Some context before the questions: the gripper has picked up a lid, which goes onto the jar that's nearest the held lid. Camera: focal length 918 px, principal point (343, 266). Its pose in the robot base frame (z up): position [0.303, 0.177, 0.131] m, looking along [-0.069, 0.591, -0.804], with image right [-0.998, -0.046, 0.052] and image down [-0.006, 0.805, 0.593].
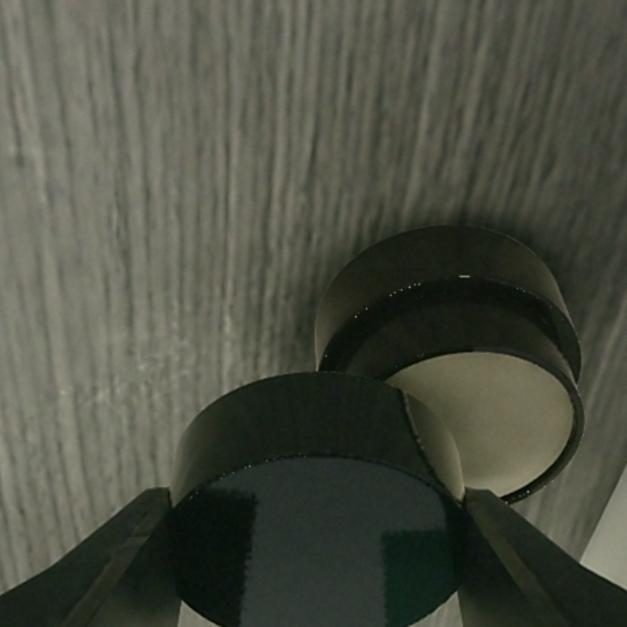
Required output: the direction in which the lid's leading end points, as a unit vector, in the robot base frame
[-0.03, 0.00, -1.00]
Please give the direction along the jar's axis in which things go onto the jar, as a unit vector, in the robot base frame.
[0.00, 0.00, -1.00]
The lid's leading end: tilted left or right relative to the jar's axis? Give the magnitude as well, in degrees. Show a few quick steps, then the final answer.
Leading end at (317, 475)
10 mm back along its center line: (317, 528)
If it were straight, that would be at (319, 528)
The difference has a component of 1.9 px left
At about 6.71 px/mm, that's 1.9 / 6.71 = 0.3 mm
Its tail end leans asin(0.3 / 10) = 2° that way, so its leading end points right
Final answer: 2° right
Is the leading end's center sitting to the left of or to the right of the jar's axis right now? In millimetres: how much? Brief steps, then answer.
Leading end at (317, 475), jar at (461, 438)
Gap along the axis ≈ 4.5 mm
Pushed straight on, it lands at (316, 454)
Its miss has a component of 146.2 px left
Scale that way ≈ 6.2 px/mm
Offset = 146.2 / 6.2 = 23.6 mm
Final answer: 23.6 mm left
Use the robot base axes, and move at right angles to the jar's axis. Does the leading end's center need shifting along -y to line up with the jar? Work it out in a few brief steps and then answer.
Move right ≈ 23.6 mm, along [-0.99, -0.16, 0.00]
Move to the far side ≈ 0.4 mm, along [-0.16, 0.99, 0.00]
y: 23.6 × -0.16 + 0.4 × 0.99 = -3.4 mm
Final answer: Yes
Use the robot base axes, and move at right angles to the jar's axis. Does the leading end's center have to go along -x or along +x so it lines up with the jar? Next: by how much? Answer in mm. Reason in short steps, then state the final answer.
Move right ≈ 23.6 mm, along [-0.99, -0.16, 0.00]
Move to the far side ≈ 0.4 mm, along [-0.16, 0.99, 0.00]
x: 23.6 × -0.99 + 0.4 × -0.16 = -23.4 mm
Final answer: 23.4 mm -x
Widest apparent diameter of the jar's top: 249 px
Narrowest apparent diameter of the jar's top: 169 px
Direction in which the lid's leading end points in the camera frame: [-0.02, -0.59, 0.81]
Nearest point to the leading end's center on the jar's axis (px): (466, 460)
